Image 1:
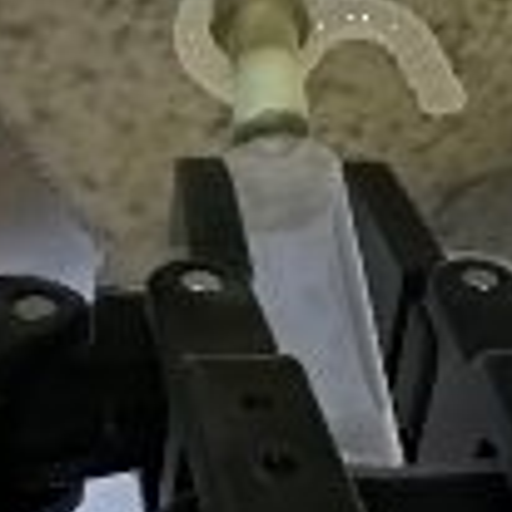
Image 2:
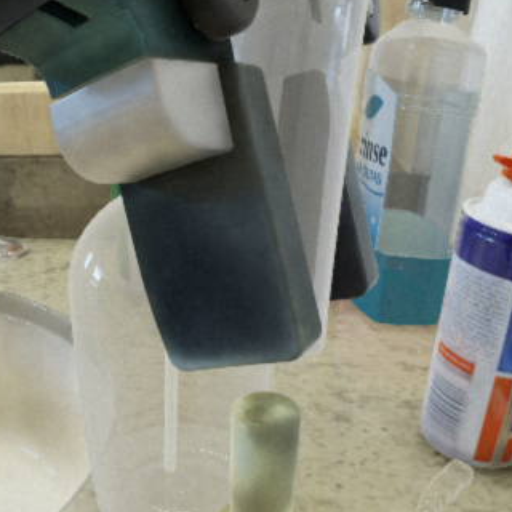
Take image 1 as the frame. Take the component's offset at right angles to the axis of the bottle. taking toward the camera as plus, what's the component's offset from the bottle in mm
+1.9 mm
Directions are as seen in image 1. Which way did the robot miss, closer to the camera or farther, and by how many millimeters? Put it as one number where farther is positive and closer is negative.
-1.9 mm
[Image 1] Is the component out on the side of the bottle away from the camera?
No
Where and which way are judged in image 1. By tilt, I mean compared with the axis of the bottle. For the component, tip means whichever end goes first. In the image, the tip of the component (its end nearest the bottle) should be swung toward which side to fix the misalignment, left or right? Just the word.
right
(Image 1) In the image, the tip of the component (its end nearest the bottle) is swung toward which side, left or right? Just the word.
left
